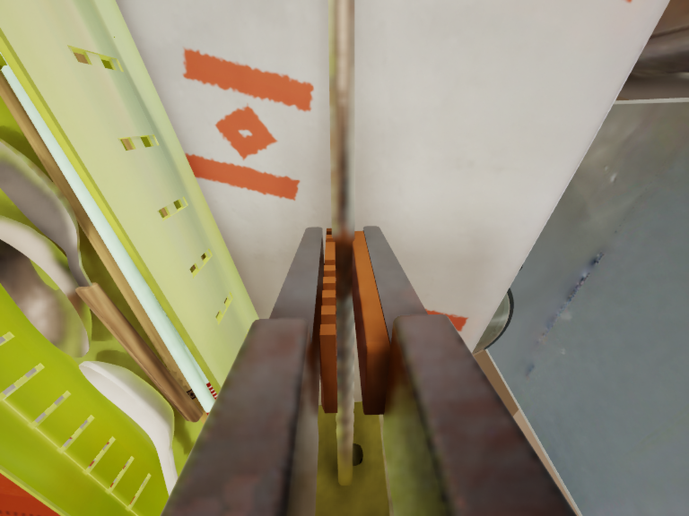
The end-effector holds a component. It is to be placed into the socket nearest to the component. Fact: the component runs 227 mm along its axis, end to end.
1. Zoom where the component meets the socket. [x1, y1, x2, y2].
[270, 396, 390, 516]
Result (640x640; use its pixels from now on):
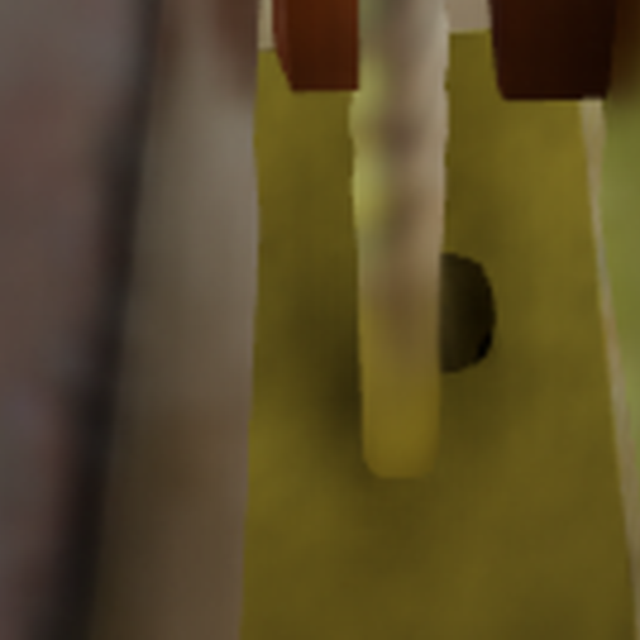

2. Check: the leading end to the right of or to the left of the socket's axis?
left

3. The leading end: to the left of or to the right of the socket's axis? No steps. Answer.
left

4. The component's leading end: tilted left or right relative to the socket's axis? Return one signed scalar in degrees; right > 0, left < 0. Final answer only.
-10

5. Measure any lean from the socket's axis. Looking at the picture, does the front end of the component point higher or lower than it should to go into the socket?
lower

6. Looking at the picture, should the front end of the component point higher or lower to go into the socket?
higher

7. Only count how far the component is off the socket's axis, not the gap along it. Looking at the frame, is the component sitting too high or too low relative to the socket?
Too low

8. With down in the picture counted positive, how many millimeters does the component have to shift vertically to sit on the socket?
-7.6 mm
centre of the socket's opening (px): [447, 312]
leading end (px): [401, 440]
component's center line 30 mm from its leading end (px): [399, 153]
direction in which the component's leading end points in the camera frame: [0.00, 0.91, 0.42]
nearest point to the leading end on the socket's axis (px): [439, 305]
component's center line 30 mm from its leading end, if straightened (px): [294, 391]
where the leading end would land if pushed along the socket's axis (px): [409, 445]
